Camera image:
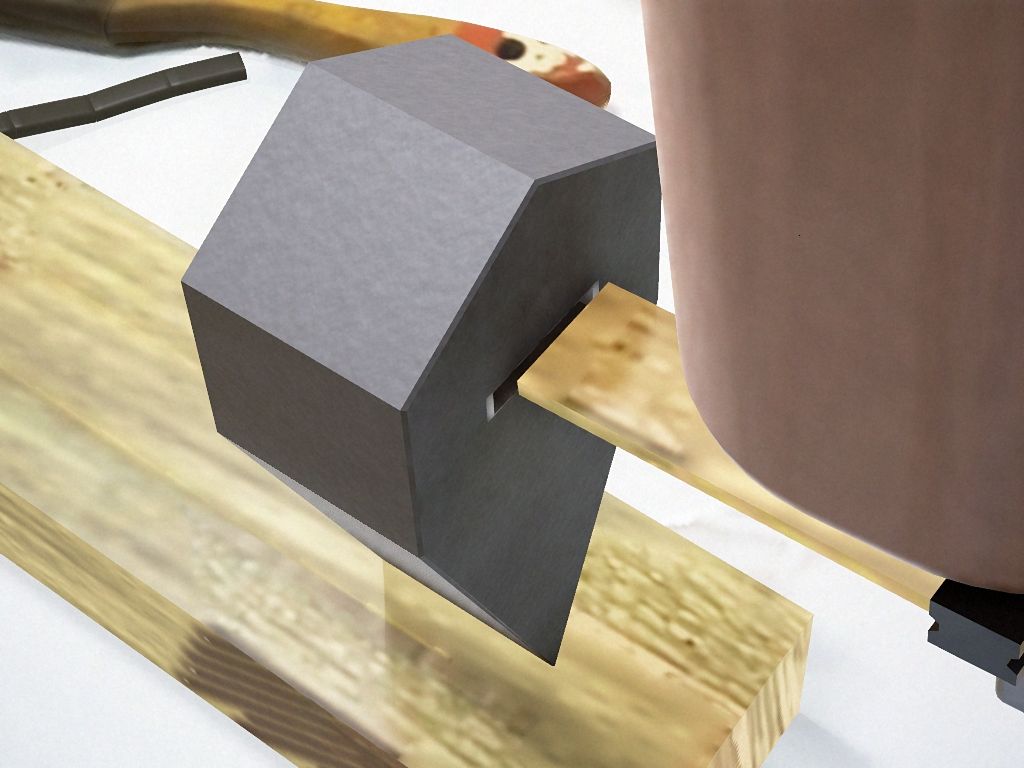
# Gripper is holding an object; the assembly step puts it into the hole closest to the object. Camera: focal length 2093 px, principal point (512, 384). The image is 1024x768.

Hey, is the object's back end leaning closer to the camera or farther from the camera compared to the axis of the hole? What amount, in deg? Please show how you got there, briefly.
If it were straight, the object would be seen about 68° from end-on
It's seen about 65° from end-on
Its back end leans 68 - 65 = 3° closer to the camera, so its leading end points farther from the camera
Answer: 3° closer

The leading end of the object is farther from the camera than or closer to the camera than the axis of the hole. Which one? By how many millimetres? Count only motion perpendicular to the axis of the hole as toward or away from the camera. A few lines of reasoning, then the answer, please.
Leading end at (564, 337), hole at (544, 349)
Gap along the axis ≈ 2.2 mm
Pushed straight in, it lands at (551, 330)
Its miss has a component of 2.6 px closer to the camera
Scale that way ≈ 2.71 px/mm
Offset = 2.6 / 2.71 = 1.0 mm
Answer: 1.0 mm closer

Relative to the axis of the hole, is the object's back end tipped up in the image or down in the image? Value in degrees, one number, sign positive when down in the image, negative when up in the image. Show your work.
Leading end at (564, 337)
10 mm back along its center line: (622, 366)
If it were straight, that would be at (622, 369)
The difference has a component of 2.2 px up in the image
At about 7.14 px/mm, that's 2.2 / 7.14 = 0.3 mm
Its back end leans asin(0.3 / 10) = 2° that way, so its leading end points down in the image
Answer: -2

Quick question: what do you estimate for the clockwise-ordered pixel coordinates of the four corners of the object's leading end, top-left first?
(608, 281), (609, 295), (519, 394), (517, 381)

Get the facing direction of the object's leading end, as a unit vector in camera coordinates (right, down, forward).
[-0.79, -0.42, 0.44]

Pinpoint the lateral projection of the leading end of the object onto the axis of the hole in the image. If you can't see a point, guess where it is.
(556, 356)

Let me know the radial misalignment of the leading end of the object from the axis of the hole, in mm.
3.1
